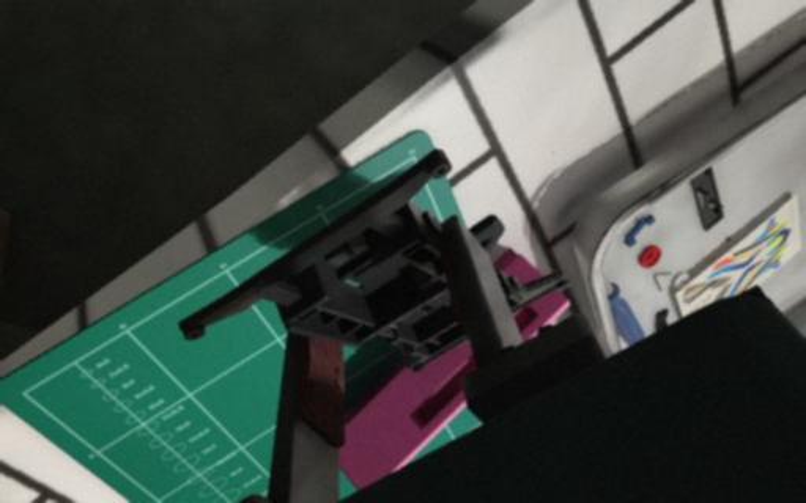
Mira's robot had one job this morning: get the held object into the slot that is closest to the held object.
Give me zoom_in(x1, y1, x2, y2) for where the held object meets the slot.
zoom_in(130, 13, 620, 503)
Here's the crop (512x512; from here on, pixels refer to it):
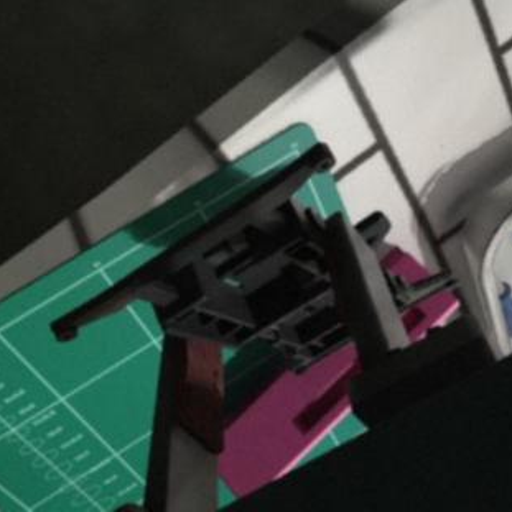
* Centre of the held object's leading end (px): (374, 326)
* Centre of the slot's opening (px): (358, 369)
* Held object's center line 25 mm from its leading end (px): (353, 316)
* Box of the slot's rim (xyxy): [291, 301, 427, 435]
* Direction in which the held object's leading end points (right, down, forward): [0.43, 0.25, 0.87]
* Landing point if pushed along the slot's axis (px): (388, 333)
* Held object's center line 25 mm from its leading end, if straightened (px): (364, 322)
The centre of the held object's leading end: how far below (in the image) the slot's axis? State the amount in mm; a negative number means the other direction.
-17
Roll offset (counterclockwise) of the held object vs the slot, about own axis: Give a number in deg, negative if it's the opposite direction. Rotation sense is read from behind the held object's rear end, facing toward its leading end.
-15
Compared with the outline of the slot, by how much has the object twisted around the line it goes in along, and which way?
Clockwise, 15°.
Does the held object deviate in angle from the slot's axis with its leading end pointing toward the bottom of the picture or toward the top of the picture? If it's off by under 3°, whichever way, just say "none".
Down
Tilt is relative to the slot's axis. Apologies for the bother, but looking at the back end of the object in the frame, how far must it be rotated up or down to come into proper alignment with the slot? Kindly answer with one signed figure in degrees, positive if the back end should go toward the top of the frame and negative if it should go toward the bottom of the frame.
-5°
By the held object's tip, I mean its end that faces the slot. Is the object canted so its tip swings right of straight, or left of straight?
Right
